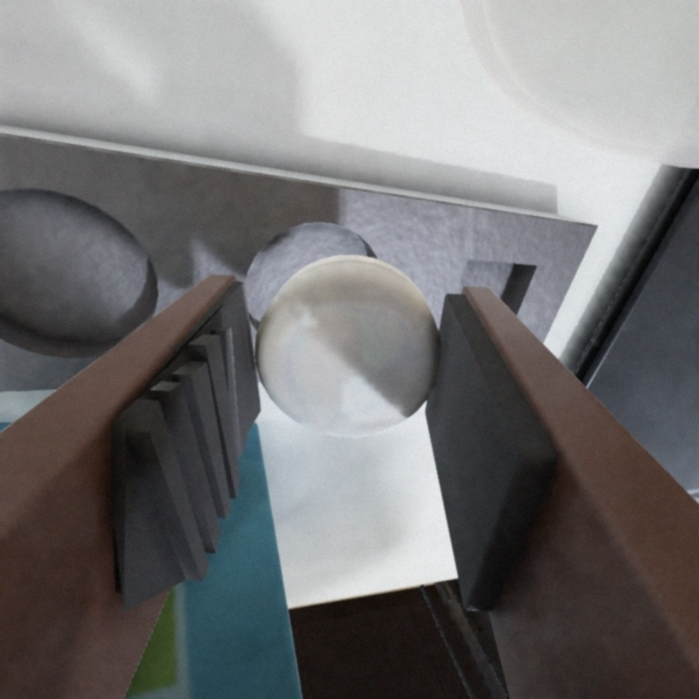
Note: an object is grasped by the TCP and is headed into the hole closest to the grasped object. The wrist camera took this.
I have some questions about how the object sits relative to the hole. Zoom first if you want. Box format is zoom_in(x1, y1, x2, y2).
zoom_in(170, 110, 480, 420)
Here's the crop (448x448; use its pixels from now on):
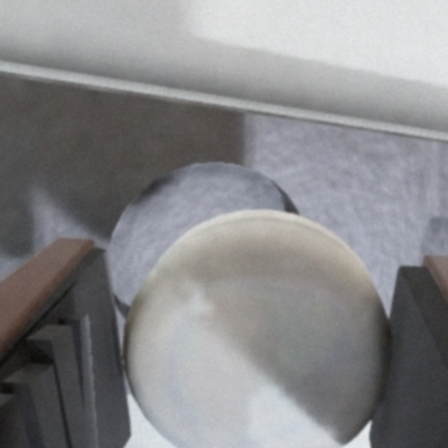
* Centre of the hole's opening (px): x=212, y=267
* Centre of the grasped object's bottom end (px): x=259, y=329
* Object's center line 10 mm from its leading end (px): x=257, y=360
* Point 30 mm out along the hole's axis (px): x=264, y=351
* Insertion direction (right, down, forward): [-0.31, -0.50, 0.81]
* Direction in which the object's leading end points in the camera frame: [0.03, -0.40, 0.91]
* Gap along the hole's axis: 29.1 mm
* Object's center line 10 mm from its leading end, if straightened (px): x=285, y=368
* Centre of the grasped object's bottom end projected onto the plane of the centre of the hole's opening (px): x=209, y=251
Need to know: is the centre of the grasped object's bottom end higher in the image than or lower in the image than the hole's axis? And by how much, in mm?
Higher, 3.1 mm
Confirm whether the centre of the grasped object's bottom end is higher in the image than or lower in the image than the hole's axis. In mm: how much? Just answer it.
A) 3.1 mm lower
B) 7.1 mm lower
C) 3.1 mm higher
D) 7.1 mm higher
C
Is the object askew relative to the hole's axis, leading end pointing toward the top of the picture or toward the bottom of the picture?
Down
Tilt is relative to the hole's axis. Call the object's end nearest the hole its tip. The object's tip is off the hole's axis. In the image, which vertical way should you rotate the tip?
Up
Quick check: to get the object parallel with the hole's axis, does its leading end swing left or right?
Left
